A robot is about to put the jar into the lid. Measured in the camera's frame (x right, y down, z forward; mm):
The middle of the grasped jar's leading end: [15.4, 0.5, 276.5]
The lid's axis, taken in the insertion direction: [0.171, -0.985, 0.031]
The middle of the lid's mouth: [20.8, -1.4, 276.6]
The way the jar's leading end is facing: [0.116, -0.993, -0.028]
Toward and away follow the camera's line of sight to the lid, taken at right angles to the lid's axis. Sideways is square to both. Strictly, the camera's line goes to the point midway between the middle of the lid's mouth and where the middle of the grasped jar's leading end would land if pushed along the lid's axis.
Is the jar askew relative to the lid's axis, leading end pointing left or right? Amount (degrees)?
3° left
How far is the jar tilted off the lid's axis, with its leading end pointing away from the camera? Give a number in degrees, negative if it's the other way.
-4
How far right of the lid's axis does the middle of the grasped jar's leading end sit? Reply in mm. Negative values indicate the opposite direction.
-5.0
